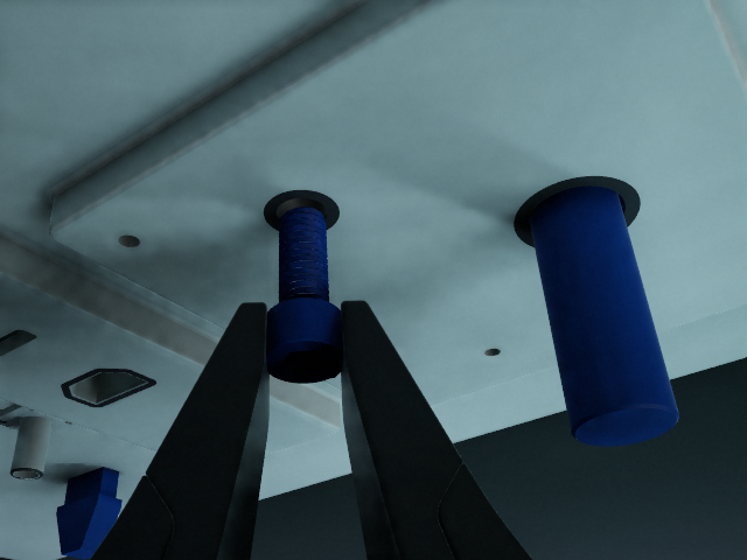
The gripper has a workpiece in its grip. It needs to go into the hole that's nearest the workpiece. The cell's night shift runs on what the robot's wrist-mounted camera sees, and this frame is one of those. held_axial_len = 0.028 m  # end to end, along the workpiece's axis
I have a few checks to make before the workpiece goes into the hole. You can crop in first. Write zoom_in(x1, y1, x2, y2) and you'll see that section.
zoom_in(210, 170, 440, 400)
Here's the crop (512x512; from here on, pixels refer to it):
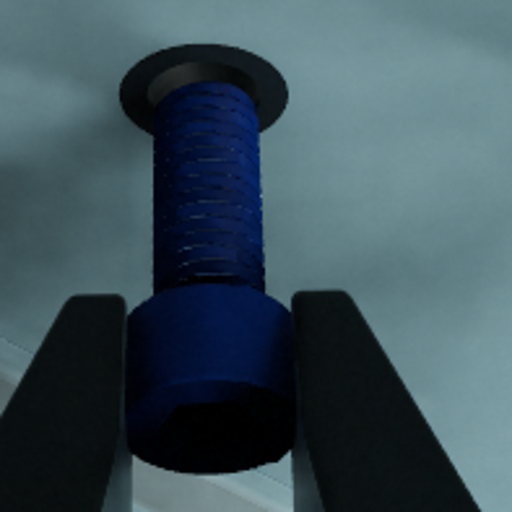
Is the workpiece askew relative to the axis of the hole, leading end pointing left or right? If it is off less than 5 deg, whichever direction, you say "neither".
neither
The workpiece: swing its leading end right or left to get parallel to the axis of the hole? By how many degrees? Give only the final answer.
0 deg
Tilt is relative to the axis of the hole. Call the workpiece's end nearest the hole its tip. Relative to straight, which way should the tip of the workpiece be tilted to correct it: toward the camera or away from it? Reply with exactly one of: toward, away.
toward
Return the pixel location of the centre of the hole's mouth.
(204, 97)
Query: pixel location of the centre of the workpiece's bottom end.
(206, 116)
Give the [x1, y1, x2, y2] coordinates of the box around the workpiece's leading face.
[153, 81, 257, 150]
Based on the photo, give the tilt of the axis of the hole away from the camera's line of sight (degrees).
53
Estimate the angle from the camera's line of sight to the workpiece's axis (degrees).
49
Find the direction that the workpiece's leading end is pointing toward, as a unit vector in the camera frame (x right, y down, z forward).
[-0.07, -0.80, 0.60]
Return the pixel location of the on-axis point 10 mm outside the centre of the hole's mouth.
(204, 203)
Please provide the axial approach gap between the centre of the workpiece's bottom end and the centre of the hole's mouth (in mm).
1.7
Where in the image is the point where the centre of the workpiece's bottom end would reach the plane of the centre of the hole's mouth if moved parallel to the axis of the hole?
(205, 98)
